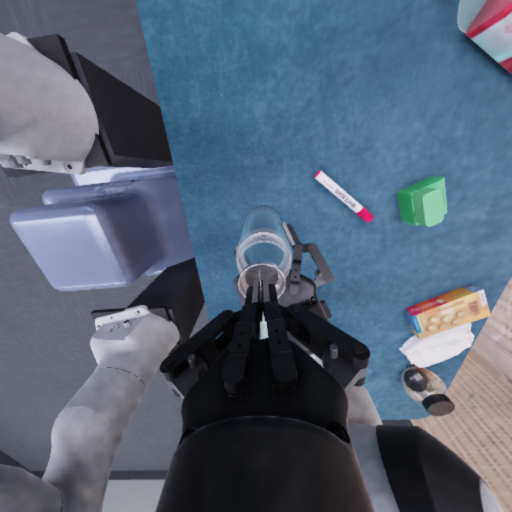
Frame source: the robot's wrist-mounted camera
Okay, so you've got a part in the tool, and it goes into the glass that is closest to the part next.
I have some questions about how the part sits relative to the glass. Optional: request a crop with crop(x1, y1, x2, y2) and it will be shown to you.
crop(220, 220, 320, 320)
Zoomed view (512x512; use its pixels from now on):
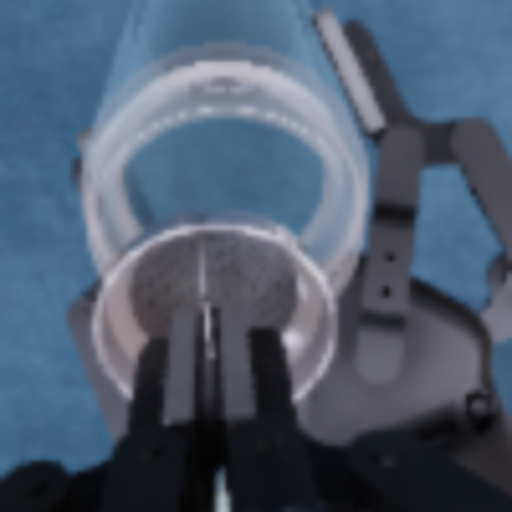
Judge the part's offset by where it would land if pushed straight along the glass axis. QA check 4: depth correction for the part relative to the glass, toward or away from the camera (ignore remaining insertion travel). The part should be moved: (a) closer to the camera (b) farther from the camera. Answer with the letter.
a
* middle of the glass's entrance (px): [225, 233]
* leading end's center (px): [214, 293]
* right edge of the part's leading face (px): [308, 291]
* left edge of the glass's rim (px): [100, 235]
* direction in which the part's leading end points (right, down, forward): [0.01, -0.44, 0.90]
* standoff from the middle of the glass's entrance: 5.6 mm
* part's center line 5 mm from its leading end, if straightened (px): [214, 305]
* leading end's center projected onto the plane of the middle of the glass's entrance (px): [214, 281]
